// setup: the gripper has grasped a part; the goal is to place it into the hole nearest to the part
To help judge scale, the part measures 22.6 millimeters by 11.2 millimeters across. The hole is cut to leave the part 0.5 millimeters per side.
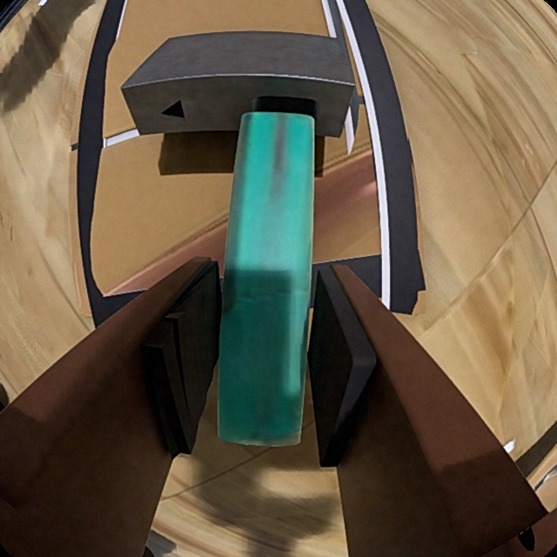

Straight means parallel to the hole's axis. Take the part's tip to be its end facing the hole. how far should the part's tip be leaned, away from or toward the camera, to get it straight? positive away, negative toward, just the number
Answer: +15°
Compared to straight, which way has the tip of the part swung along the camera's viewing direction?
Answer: Toward the camera
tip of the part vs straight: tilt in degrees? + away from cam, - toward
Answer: -15°
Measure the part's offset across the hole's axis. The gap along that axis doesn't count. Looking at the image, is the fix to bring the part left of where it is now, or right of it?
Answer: The fix is to bring it right.
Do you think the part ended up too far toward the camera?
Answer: Yes
